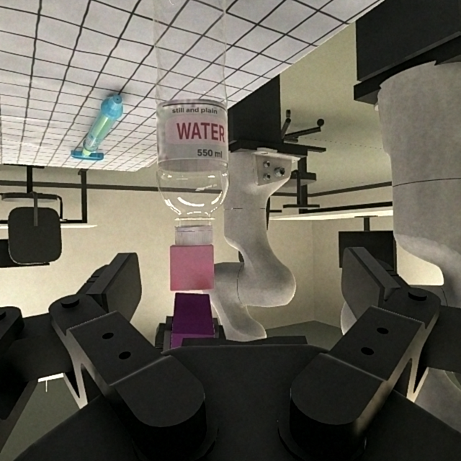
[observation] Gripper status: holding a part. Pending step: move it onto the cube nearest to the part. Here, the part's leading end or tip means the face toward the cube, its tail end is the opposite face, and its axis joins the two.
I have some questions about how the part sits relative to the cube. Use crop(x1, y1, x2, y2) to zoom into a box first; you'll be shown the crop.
crop(130, 260, 230, 360)
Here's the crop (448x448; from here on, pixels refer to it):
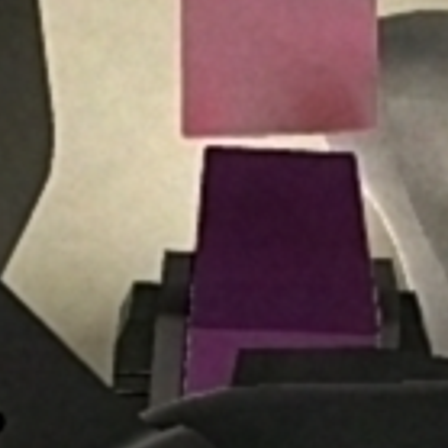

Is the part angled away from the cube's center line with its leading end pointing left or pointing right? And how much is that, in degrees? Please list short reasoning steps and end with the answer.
Leading end at x=282, y=228
20 mm back along its center line: x=273, y=324
If it were straight, that would be at x=285, y=339
The difference has a component of 11.3 px left
At about 5.53 px/mm, that's 11.3 / 5.53 = 2.0 mm
Its tail end leans asin(2.0 / 20) = 6° that way, so its leading end points right
Answer: 6° right

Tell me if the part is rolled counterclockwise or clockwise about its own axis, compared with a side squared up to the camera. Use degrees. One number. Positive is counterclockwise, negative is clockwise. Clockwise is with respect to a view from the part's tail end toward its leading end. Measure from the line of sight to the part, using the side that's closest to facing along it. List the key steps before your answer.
Across its leading end, its midline runs from x=195, y=225 to x=368, y=232
Square to the camera, that would run from x=196, y=222 to x=368, y=235
So it's rolled about 4° clockwise
Answer: -4

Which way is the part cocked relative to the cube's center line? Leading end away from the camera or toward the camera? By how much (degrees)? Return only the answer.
18° toward

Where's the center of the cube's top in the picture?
x=278, y=122

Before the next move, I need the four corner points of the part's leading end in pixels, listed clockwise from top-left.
x=201, y=143, x=357, y=150, x=381, y=332, x=189, y=326

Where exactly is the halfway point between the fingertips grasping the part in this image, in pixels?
x=277, y=306

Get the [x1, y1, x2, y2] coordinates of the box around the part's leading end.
[189, 143, 381, 332]

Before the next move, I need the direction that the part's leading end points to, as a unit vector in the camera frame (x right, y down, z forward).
[0.11, -0.95, -0.30]

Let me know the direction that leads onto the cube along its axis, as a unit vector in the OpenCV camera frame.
[-0.02, -1.00, 0.01]

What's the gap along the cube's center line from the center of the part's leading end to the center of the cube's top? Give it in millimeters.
19.1 mm

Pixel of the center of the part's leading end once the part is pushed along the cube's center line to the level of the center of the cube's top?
x=280, y=122
